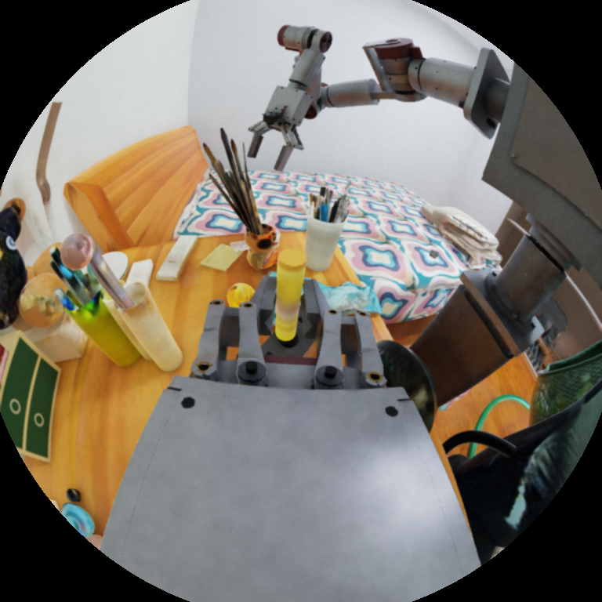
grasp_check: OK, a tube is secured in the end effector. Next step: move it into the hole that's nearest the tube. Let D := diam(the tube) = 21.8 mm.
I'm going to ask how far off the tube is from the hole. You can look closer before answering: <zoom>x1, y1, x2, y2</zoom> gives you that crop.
<zoom>240, 260, 340, 360</zoom>
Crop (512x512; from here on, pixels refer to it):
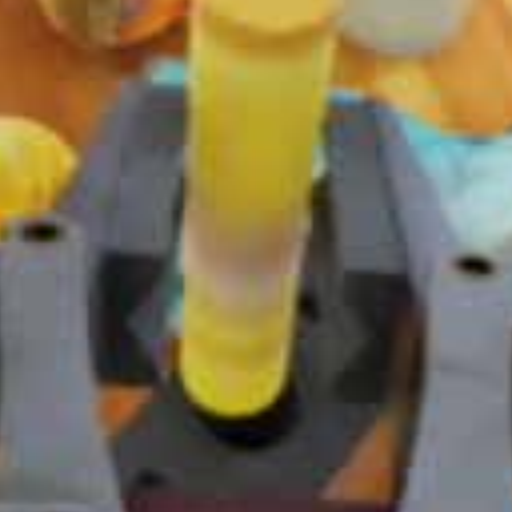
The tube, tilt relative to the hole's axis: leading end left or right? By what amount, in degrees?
right, 1 deg
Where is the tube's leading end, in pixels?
(233, 372)
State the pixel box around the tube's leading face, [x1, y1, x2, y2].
[181, 330, 284, 417]
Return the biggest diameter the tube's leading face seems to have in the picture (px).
103 px
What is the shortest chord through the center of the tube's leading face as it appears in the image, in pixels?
85 px
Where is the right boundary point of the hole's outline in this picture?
(300, 412)
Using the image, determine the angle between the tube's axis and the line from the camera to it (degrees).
33 deg
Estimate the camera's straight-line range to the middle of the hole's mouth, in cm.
24.9 cm
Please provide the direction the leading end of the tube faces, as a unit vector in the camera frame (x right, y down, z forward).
[-0.10, 0.66, 0.74]
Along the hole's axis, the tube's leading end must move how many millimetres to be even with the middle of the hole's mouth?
8 mm
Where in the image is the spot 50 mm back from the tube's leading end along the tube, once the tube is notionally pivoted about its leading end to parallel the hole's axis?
(253, 216)
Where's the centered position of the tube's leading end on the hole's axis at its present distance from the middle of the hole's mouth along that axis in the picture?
(251, 385)
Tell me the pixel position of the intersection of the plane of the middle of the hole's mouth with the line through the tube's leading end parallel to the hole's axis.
(230, 392)
